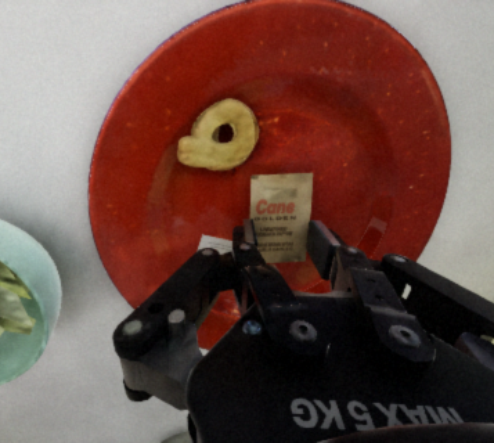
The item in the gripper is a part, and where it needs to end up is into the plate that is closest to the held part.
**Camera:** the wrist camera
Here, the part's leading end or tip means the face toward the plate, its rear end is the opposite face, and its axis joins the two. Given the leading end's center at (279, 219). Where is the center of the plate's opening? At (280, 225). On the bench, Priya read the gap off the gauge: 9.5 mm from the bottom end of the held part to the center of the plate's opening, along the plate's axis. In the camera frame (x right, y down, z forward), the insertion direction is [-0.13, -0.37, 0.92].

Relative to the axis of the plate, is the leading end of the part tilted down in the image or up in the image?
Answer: down
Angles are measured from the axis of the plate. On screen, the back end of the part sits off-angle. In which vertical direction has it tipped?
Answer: Up
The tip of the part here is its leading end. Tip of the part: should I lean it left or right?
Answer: Left.
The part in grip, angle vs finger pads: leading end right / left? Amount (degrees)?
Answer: Can't tell exactly from this view: somewhere between 48 deg left and 26 deg right. A closer look or another angle would help.
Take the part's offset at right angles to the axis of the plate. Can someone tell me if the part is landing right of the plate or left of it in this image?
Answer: It's landing left of it.
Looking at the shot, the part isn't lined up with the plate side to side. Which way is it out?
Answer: Left
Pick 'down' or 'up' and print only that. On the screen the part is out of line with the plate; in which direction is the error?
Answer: up
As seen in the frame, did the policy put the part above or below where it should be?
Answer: Above
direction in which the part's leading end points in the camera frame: [0.06, -0.23, 0.97]
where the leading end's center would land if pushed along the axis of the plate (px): (274, 214)
